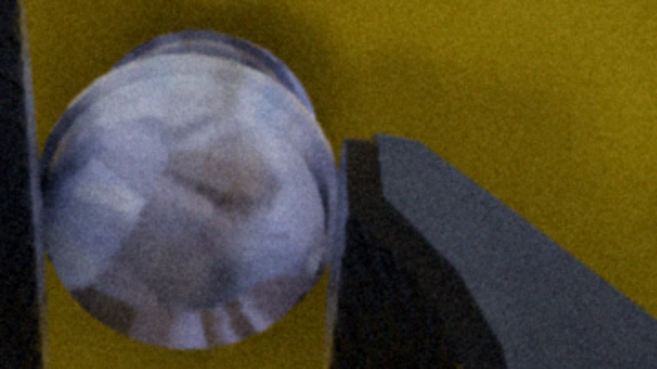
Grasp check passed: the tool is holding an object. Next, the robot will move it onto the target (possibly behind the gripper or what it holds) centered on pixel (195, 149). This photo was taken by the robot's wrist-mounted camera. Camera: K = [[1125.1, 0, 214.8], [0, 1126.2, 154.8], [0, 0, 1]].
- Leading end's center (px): [189, 194]
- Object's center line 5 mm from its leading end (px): [184, 220]
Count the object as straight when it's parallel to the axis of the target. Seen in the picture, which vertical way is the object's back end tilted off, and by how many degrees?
Down, 15°
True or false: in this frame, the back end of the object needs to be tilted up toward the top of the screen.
True
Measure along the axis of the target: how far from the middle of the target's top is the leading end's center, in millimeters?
Hard to tell when looking along the axis: probably 23 to 36 mm. A look from the side would settle it.
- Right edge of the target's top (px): [301, 149]
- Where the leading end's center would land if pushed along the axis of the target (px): [198, 149]
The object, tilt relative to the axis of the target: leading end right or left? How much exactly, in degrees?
3° right
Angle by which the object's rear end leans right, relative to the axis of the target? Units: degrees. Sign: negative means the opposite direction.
-3
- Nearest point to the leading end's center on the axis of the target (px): [185, 194]
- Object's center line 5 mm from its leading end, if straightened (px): [186, 205]
